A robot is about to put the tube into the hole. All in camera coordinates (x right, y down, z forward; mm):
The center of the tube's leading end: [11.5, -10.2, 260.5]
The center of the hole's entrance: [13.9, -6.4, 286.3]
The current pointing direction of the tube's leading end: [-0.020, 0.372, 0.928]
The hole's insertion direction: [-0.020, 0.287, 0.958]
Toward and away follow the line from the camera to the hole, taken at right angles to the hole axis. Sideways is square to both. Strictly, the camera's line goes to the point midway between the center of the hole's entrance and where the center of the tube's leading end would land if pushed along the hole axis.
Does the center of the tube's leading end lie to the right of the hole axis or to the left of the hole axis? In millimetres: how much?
2 mm left

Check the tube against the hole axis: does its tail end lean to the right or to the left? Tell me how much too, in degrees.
1° left

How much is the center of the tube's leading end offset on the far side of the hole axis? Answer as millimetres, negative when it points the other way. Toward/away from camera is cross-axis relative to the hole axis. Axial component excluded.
-4
